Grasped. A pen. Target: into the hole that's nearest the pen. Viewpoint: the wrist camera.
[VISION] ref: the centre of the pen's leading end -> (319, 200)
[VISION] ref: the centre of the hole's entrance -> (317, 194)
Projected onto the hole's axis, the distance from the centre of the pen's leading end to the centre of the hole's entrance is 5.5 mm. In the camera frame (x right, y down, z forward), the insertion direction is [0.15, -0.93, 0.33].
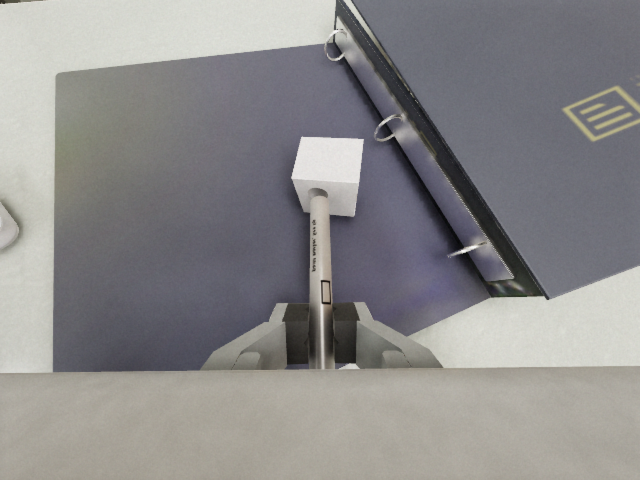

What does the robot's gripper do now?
Tilt the pen's tail end 9° left and 7° away from the camera, pivoting on its leading end. Move the pen 1.8 mm left and 2.2 mm away from the camera. Then push it straight in.

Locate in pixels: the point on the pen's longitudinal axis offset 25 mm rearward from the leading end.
(320, 238)

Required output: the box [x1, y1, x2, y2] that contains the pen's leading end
[310, 194, 328, 206]

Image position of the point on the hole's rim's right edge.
(328, 196)

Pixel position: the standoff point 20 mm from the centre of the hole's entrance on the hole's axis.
(312, 223)

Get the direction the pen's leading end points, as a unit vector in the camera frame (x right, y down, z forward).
[-0.01, -0.90, 0.44]

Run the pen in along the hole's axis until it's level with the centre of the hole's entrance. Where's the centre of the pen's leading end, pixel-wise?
(321, 192)

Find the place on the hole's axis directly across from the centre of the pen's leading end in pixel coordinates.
(316, 201)

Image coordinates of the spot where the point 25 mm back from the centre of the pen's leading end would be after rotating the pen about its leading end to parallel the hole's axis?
(312, 240)
